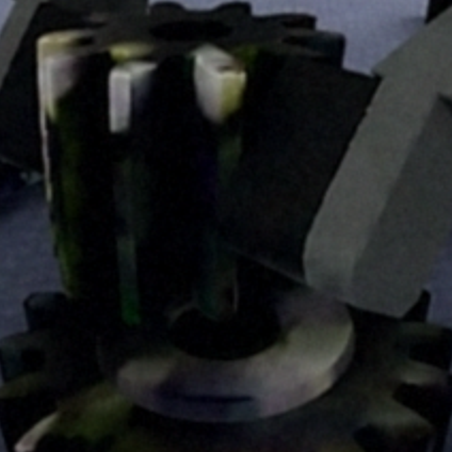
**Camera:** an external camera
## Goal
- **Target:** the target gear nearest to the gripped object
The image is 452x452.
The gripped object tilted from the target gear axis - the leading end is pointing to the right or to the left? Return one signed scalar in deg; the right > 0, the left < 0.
0
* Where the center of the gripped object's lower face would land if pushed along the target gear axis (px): (186, 267)
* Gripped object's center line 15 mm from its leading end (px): (187, 123)
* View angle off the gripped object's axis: 59 degrees
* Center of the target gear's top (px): (225, 318)
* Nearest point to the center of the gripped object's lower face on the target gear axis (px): (225, 297)
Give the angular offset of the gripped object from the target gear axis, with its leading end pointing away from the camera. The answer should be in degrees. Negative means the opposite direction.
1
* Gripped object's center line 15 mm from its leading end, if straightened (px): (186, 122)
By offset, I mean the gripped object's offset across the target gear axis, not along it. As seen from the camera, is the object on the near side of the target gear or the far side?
far
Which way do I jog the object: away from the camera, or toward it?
toward
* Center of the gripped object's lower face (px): (185, 248)
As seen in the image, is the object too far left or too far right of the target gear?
Too far left
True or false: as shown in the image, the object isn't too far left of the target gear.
False
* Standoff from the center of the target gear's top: 2.5 mm
